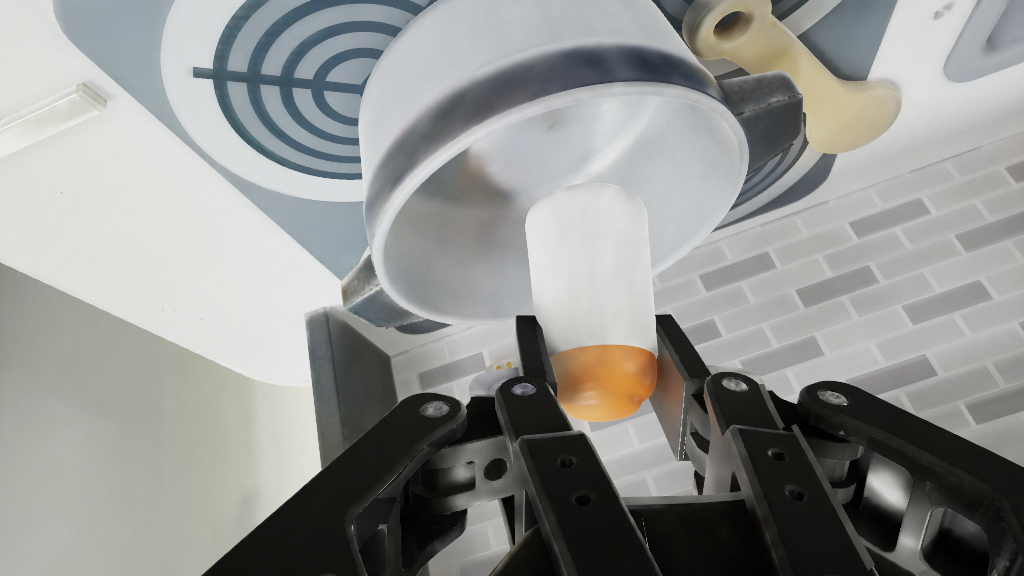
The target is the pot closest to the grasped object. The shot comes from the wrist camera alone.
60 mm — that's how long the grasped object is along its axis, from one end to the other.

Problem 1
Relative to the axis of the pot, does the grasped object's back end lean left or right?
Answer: left
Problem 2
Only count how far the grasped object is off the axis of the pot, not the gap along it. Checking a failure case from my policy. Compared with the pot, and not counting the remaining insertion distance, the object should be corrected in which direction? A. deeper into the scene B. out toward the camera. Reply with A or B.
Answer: A
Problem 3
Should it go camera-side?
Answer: No.
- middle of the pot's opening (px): [565, 236]
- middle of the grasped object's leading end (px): [584, 213]
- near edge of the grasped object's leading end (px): [574, 180]
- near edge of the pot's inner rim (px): [517, 123]
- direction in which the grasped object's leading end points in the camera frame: [-0.03, -0.90, 0.44]
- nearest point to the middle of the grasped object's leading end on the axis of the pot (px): [572, 255]
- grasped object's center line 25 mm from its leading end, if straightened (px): [613, 286]
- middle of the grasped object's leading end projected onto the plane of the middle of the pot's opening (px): [576, 192]
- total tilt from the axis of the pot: 13.9°
